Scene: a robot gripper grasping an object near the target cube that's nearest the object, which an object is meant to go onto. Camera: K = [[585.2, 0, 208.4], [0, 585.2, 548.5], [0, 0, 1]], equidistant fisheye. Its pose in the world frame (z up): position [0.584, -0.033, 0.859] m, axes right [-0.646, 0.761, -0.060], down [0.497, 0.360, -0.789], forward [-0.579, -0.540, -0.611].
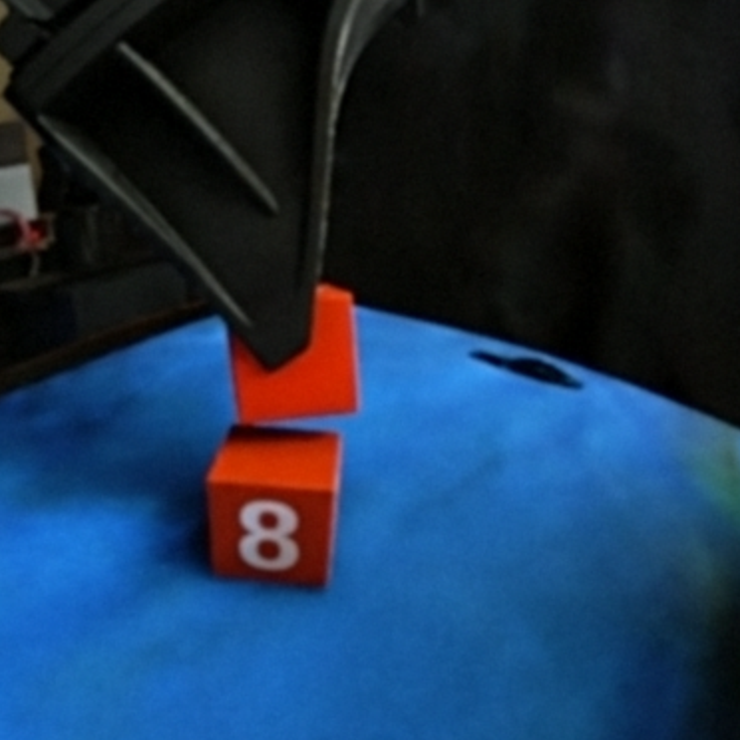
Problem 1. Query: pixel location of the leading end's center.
(292, 404)

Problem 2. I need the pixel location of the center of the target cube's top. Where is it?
(278, 452)

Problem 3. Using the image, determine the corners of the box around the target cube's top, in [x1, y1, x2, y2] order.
[204, 422, 341, 489]

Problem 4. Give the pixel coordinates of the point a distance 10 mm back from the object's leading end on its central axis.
(289, 367)

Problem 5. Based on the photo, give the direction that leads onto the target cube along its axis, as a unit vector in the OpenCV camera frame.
[0.06, 0.79, 0.61]

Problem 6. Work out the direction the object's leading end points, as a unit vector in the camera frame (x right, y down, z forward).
[0.14, 0.86, 0.48]

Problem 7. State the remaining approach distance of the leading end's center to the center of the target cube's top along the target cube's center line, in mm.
5.5 mm

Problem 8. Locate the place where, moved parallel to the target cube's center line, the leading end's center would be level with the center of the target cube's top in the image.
(292, 422)

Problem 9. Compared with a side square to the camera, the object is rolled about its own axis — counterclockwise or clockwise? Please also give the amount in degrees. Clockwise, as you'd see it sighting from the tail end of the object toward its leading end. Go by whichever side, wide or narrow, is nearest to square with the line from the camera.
counterclockwise, 6°

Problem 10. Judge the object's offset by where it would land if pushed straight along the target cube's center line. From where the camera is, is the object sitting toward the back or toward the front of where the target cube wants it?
back

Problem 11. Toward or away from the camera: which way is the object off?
Away from the camera

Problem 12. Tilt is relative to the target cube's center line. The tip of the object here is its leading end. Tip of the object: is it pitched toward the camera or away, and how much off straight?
Toward, 8°

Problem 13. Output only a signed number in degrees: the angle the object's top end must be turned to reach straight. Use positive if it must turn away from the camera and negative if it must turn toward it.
-8

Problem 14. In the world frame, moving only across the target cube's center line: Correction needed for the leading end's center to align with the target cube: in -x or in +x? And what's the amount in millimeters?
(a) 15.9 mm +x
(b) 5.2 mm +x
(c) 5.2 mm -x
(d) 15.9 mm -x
a

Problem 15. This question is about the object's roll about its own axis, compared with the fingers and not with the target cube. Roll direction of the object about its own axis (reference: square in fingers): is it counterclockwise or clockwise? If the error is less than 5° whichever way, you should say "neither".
counterclockwise

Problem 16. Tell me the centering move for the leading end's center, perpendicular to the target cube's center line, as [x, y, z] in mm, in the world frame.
[15.9, 6.3, 0.0]

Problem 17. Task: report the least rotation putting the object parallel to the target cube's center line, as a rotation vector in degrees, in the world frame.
[-9, 4, 0]

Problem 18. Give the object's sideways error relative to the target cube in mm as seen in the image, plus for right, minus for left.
+3.6 mm

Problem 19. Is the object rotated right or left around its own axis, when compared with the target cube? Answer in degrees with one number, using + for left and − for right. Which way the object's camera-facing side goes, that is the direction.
-14

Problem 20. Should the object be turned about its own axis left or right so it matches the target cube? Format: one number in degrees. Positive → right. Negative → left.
-14

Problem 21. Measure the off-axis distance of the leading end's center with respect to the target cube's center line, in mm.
17.2 mm
